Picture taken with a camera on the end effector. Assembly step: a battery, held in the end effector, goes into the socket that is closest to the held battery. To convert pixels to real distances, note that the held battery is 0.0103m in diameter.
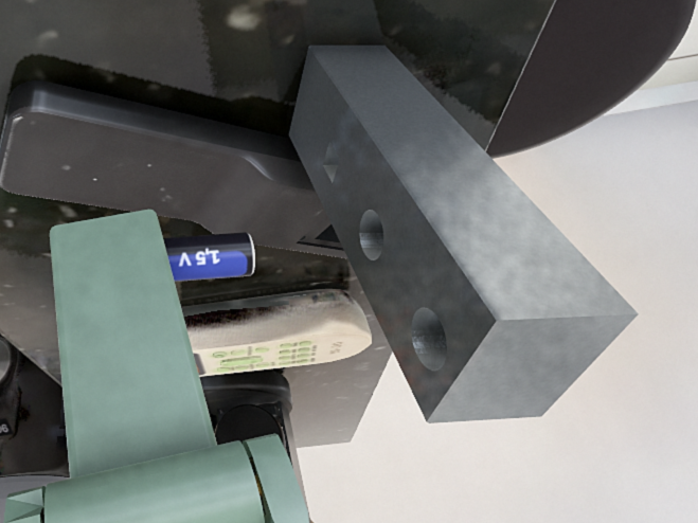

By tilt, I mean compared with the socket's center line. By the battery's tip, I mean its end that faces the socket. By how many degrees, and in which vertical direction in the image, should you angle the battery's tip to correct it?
2° down
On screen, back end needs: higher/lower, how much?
Higher, 2°
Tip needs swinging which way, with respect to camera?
Away from the camera.
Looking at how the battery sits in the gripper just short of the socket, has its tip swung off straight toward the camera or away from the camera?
Its tip has swung 3° toward the camera.
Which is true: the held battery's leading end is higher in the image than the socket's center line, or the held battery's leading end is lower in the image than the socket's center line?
Lower
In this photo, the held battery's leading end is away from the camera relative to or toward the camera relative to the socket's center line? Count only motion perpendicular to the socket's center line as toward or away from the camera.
Toward
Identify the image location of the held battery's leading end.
[251, 253]
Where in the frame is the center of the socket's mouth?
[371, 234]
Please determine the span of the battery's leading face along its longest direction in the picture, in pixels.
44 px
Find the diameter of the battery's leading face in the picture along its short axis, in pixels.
9 px
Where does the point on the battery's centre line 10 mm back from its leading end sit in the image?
[209, 256]
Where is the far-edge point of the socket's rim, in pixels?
[359, 235]
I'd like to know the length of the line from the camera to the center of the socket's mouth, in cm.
14.3 cm
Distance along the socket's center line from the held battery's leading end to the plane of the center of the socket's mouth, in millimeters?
30 mm
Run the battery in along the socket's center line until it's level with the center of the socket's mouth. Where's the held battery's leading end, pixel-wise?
[375, 249]
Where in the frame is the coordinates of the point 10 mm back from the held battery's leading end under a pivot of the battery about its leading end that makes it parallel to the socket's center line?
[209, 254]
